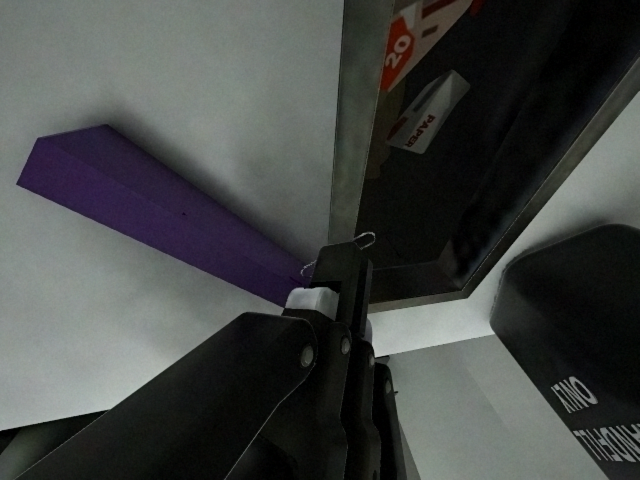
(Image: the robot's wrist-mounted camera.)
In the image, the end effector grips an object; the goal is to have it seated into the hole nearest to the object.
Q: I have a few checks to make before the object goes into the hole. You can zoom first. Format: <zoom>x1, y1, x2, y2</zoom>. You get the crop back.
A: <zoom>260, 230, 360, 330</zoom>
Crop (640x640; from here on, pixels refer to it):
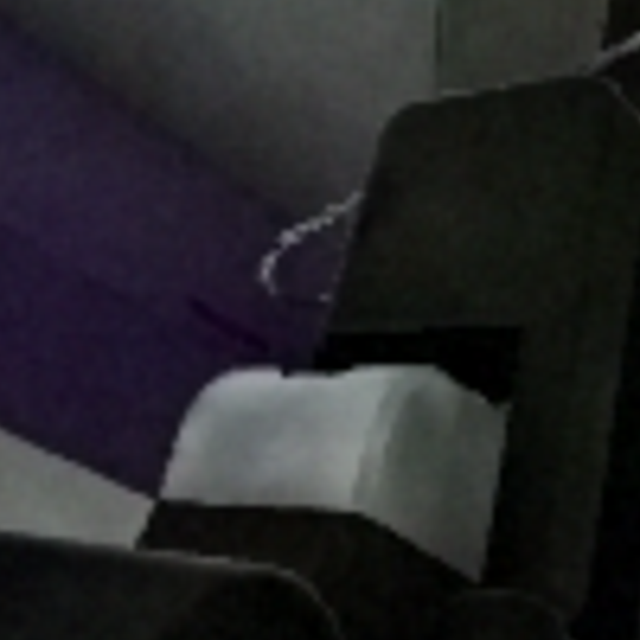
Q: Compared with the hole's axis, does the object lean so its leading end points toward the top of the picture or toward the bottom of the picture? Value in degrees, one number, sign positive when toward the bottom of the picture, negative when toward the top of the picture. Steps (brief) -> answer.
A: Leading end at (270, 294)
30 mm back along its center line: (557, 138)
If it were straight, that would be at (534, 106)
The difference has a component of 40.0 px toward the bottom of the picture
At about 12.05 px/mm, that's 40.0 / 12.05 = 3.3 mm
Its back end leans asin(3.3 / 30) = 6° that way, so its leading end points toward the top of the picture
=> -6
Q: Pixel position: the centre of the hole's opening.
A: (232, 329)
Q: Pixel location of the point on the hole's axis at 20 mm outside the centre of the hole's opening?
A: (395, 213)
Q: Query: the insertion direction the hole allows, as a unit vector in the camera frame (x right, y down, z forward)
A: [-0.76, 0.58, 0.29]
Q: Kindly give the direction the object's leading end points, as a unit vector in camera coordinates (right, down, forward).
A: [-0.83, 0.49, 0.28]
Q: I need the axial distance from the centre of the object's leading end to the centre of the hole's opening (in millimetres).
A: 6.4 mm
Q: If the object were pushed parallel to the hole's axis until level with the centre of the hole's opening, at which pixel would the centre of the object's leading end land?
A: (218, 331)
